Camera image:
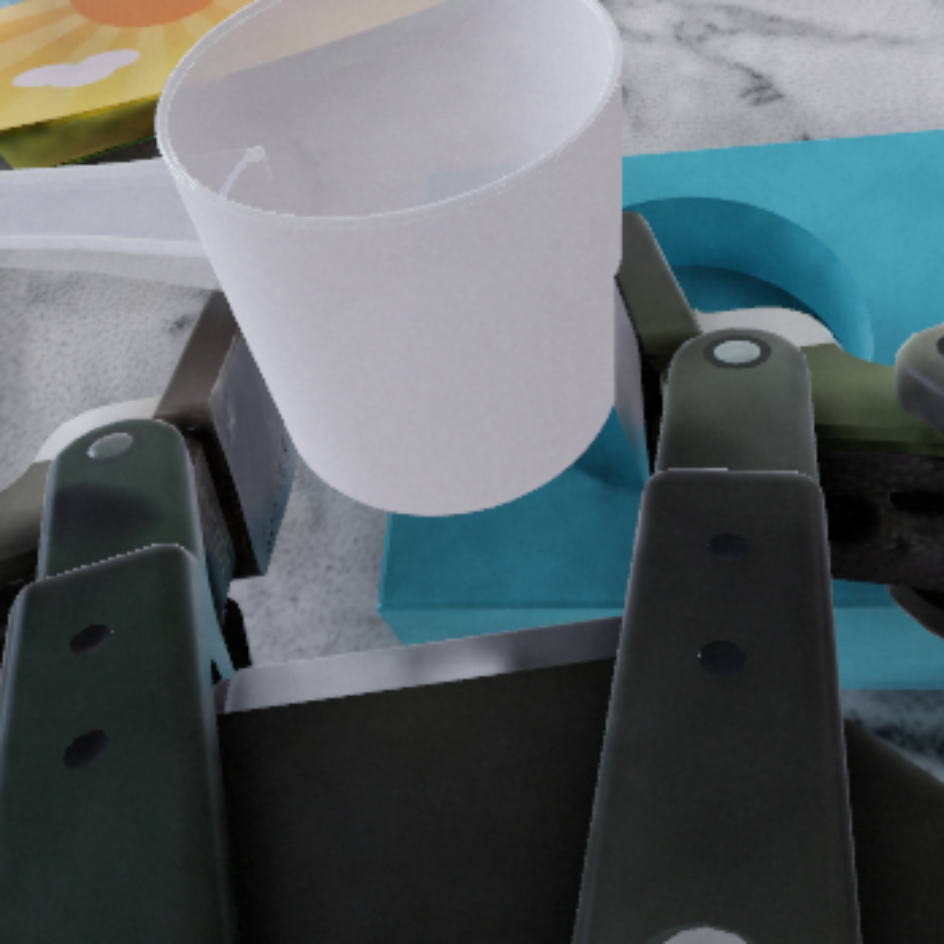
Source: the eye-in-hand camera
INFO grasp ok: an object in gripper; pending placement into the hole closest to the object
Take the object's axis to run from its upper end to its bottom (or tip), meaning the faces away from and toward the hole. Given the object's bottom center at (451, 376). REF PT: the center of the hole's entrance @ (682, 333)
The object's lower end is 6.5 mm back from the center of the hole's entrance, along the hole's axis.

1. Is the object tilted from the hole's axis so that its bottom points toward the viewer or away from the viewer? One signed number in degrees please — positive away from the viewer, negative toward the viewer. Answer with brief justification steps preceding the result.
If it were straight, the object would be seen about 34° from end-on
It's seen about 41° from end-on
Its upper end leans 41 - 34 = 7° away from the viewer, so its bottom points toward the viewer
Final answer: -7

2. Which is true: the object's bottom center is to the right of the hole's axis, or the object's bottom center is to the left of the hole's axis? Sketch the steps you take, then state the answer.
Bottom at (451, 376), hole at (682, 333)
Gap along the axis ≈ 6.5 mm
Pushed straight in, it lands at (461, 401)
Its miss has a component of 230.5 px to the left
Scale that way ≈ 7.31 px/mm
Offset = 230.5 / 7.31 = 31.5 mm
Final answer: Left

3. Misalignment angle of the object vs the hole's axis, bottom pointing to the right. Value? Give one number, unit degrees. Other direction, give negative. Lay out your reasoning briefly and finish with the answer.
Bottom at (451, 376)
30 mm back along its center line: (415, 204)
If it were straight, that would be at (395, 233)
The difference has a component of 22.2 px to the right
At about 9.0 px/mm, that's 22.2 / 9.0 = 2.5 mm
Its upper end leans asin(2.5 / 30) = 5° that way, so its bottom points to the left
Final answer: -5

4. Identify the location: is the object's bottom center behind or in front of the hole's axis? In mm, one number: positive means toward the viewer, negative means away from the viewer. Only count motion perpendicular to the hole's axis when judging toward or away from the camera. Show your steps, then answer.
Bottom at (451, 376), hole at (682, 333)
Gap along the axis ≈ 6.5 mm
Pushed straight in, it lands at (461, 401)
Its miss has a component of 21.9 px toward the viewer
Scale that way ≈ 6.17 px/mm
Offset = 21.9 / 6.17 = 3.5 mm
Final answer: 3.5
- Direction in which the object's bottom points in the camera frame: [0.12, 0.69, 0.71]
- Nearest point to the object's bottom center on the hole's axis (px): (681, 306)
